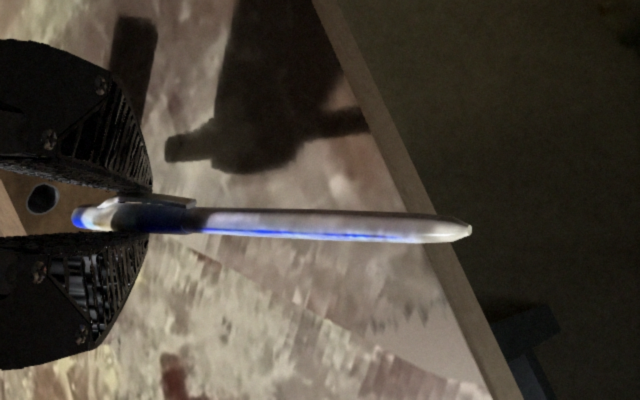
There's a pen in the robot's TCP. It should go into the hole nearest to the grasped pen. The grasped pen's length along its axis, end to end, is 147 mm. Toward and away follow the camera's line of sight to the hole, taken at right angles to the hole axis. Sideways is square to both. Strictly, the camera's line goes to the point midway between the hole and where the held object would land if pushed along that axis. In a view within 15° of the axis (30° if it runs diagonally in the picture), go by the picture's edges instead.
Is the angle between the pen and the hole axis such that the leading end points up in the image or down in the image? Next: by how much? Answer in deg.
down, 13°
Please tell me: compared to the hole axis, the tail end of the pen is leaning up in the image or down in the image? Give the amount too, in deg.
up, 13°
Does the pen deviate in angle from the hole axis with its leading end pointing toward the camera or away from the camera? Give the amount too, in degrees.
away, 11°
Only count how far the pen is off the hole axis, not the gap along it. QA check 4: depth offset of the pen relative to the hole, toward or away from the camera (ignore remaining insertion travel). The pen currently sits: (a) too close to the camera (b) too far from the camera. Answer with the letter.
b
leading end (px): (80, 215)
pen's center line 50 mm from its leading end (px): (171, 219)
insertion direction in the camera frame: [-0.80, -0.28, 0.53]
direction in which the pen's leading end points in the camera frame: [-0.79, -0.01, 0.61]
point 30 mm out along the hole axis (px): (92, 224)
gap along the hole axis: 19.0 mm
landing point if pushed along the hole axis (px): (50, 200)
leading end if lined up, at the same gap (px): (73, 214)
